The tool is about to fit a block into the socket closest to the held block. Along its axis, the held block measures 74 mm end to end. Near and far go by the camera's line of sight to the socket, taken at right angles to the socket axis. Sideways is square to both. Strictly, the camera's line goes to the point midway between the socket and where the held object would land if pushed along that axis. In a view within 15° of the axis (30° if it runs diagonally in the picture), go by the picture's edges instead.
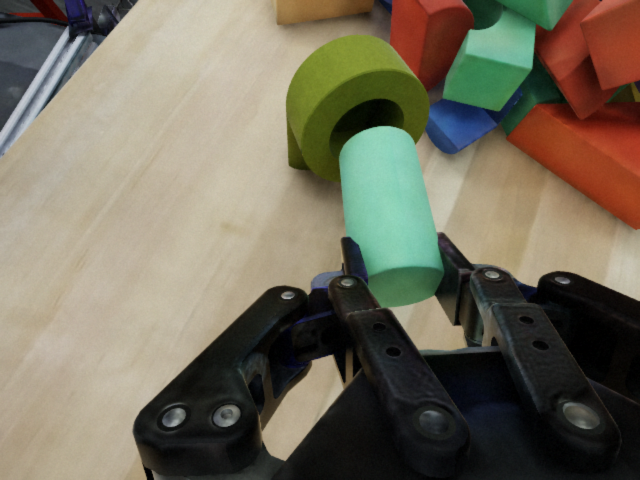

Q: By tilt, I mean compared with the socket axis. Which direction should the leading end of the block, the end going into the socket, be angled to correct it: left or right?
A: left
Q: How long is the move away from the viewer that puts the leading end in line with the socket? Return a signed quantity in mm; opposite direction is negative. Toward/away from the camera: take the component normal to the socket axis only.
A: -3
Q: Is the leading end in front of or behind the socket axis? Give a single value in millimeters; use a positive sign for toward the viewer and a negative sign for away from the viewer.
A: -3
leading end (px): (376, 154)
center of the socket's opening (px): (366, 133)
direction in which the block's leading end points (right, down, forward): [-0.04, -0.84, 0.55]
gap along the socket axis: 12 mm
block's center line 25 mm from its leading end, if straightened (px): (396, 189)
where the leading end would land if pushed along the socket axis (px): (367, 138)
